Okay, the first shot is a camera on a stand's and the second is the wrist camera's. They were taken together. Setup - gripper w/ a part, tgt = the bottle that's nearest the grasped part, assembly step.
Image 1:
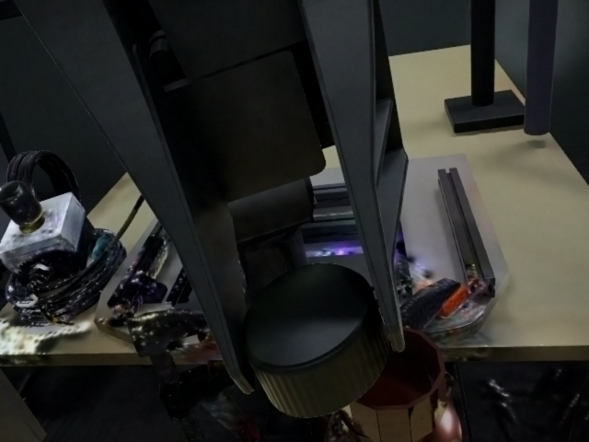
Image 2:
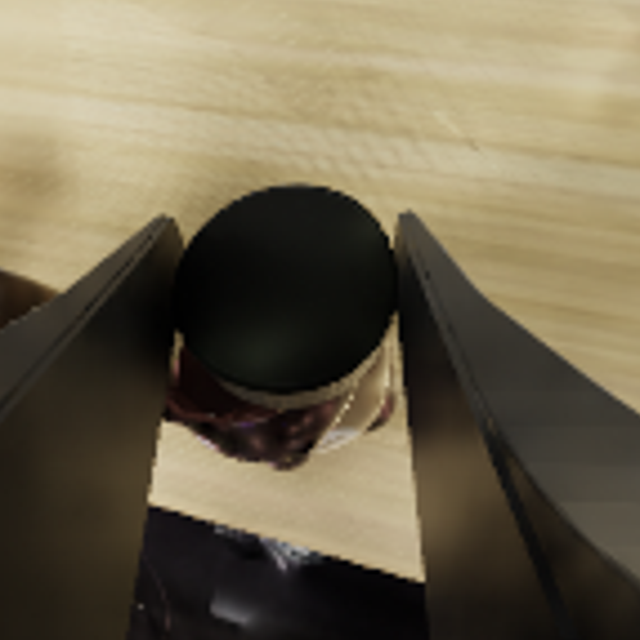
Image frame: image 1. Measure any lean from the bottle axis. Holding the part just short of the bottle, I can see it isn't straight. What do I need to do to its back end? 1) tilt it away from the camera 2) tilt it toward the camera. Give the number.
1
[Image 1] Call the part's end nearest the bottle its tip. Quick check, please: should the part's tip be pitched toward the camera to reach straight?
Yes
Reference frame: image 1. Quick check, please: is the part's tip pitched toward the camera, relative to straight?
No
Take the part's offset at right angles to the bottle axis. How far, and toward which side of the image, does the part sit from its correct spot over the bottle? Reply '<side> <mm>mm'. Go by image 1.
left 17.6mm
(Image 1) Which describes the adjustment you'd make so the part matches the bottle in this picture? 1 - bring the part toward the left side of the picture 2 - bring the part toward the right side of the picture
2
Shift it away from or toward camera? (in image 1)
Away
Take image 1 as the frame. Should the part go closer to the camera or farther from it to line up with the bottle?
Farther
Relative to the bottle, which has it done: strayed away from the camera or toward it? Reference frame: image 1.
toward
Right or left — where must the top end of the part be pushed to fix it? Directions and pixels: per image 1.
It must be pushed to the right.
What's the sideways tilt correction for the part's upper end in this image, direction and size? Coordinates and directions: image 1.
Right, 7°
